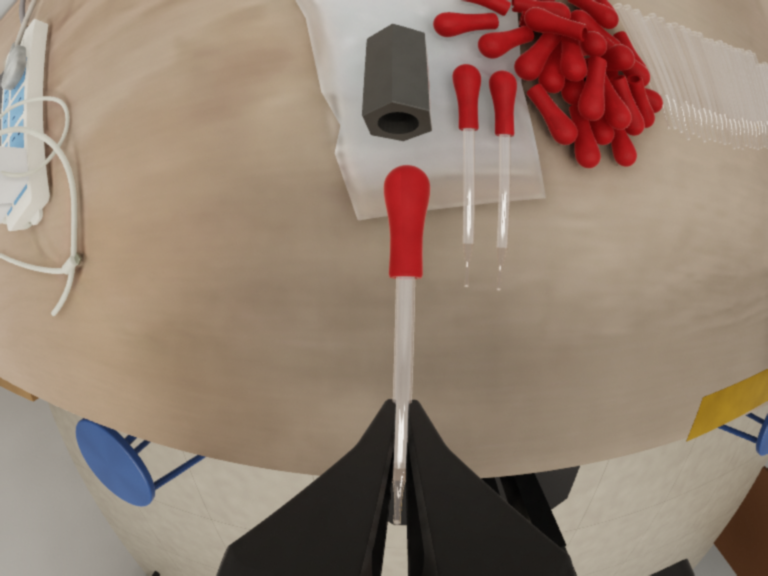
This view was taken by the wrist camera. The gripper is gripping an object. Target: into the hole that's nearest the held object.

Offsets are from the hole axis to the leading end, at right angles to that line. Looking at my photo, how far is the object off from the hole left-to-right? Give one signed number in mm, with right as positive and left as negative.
+3 mm
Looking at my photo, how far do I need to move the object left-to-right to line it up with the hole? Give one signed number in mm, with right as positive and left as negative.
-3 mm
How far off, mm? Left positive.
-3 mm
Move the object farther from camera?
Yes
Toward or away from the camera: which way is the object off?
Toward the camera
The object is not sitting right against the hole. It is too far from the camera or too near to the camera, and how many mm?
Too near to the camera, by 10 mm.
